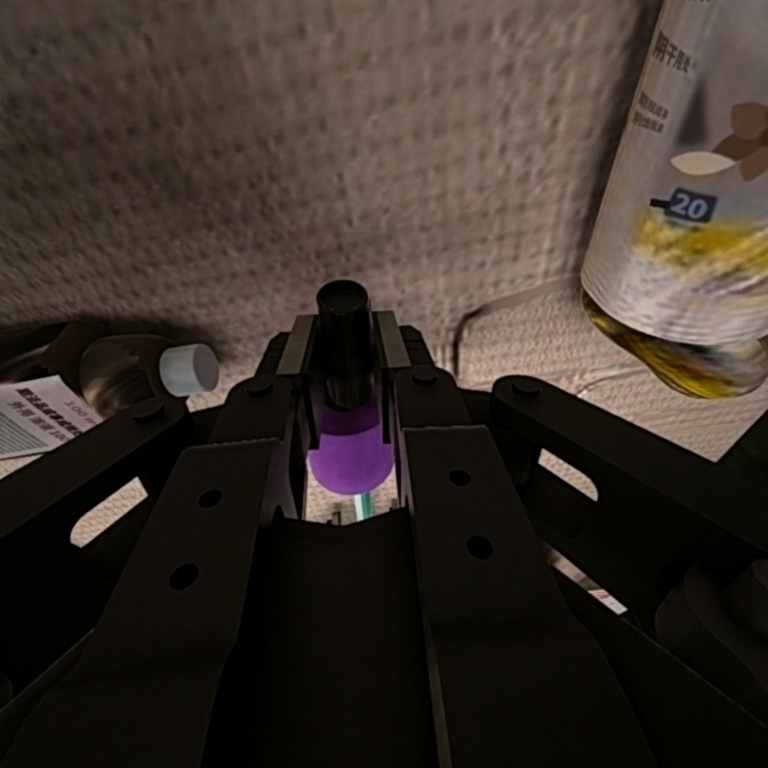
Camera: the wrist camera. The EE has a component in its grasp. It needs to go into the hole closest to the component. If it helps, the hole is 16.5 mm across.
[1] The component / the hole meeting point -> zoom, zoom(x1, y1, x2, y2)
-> zoom(250, 230, 480, 460)
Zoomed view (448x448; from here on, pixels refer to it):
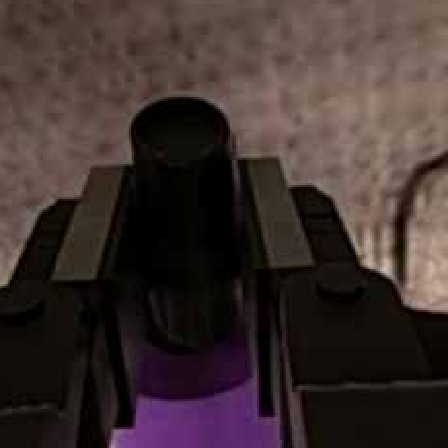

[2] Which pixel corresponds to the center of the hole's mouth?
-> (185, 319)

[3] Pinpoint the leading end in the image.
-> (198, 312)

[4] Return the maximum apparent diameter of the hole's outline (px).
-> 90

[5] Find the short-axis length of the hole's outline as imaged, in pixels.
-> 65

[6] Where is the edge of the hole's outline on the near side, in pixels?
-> (188, 353)

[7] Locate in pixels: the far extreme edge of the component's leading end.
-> (194, 278)

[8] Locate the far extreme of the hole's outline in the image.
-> (181, 288)

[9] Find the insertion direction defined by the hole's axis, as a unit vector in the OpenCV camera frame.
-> [0.00, 0.70, 0.72]

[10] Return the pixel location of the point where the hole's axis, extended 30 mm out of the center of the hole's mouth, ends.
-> (169, 188)

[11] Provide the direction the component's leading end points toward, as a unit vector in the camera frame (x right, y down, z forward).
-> [-0.02, 0.58, 0.82]

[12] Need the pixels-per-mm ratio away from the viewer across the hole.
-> 4.0

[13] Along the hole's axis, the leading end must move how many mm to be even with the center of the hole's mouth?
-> 1.5 mm

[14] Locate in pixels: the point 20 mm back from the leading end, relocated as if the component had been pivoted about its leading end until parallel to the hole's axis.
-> (189, 228)

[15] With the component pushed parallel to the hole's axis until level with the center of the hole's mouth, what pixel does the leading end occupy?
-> (198, 317)

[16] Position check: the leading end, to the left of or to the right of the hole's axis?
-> right

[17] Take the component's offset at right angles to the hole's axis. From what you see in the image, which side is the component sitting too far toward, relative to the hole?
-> The right

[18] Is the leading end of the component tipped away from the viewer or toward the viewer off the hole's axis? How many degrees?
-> 9 deg away

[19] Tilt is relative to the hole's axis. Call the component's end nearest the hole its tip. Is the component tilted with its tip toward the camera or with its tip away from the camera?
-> It's tilted 9° with its tip away from the camera.

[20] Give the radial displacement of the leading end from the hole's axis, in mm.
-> 2.5
